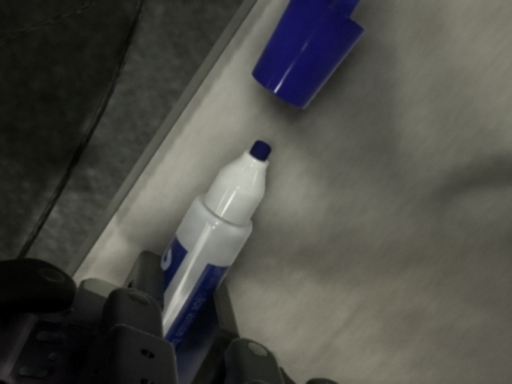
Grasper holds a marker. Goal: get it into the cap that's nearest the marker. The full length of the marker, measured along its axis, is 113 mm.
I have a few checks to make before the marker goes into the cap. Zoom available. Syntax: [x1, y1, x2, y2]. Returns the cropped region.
[190, 70, 410, 290]
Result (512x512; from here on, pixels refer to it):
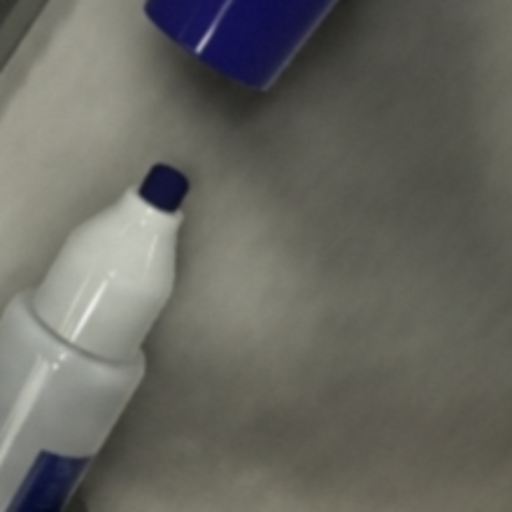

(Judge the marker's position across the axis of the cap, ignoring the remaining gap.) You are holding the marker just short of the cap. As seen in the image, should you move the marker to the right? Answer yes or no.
No

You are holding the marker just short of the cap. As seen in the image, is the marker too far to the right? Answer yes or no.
Yes

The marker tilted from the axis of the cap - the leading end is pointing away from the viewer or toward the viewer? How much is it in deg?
away, 1°

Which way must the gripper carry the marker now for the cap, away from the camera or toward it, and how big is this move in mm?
Toward the camera, 3 mm.

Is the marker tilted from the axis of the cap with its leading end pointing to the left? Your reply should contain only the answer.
yes

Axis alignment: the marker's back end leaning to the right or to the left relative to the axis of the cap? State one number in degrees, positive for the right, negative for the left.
3

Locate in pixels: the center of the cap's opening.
(205, 47)

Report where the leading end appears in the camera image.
(176, 166)

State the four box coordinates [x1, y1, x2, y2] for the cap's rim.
[150, 10, 259, 85]

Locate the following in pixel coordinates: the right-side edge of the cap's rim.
(259, 84)

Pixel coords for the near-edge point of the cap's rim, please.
(198, 56)

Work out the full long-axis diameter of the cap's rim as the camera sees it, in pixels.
130 px

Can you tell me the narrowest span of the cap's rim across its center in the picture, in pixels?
21 px

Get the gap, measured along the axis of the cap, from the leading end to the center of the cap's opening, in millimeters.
13 mm

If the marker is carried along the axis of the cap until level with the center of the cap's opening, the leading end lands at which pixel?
(242, 67)

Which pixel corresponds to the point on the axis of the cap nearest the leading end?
(138, 149)
